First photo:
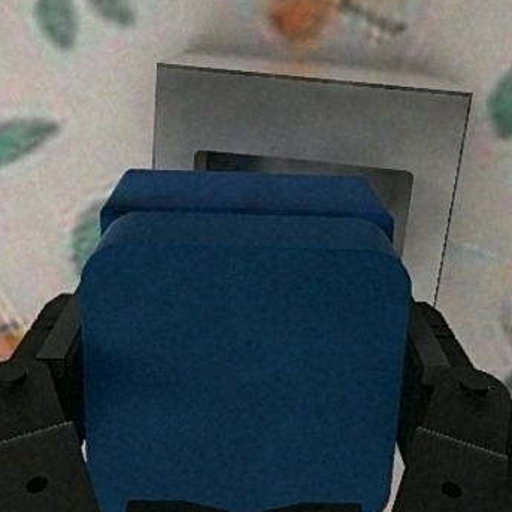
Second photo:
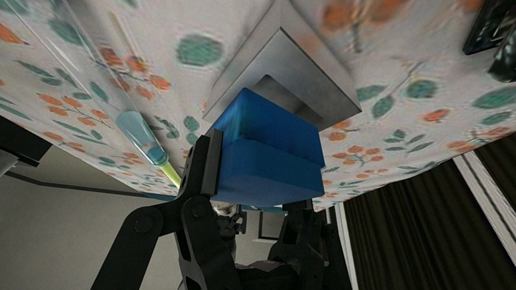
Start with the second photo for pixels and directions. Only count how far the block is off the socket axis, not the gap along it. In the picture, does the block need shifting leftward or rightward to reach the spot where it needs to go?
It needs shifting rightward.
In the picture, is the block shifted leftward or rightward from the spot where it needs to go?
It's shifted leftward.
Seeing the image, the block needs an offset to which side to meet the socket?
The right
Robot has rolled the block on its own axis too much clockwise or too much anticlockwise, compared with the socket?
anticlockwise
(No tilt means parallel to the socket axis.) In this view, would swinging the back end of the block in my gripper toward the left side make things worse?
No
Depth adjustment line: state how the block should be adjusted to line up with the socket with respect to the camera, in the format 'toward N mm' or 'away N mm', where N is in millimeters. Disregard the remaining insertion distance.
away 10 mm
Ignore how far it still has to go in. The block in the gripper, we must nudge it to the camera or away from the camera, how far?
Away from the camera, 10 mm.
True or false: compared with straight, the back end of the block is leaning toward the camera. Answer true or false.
false
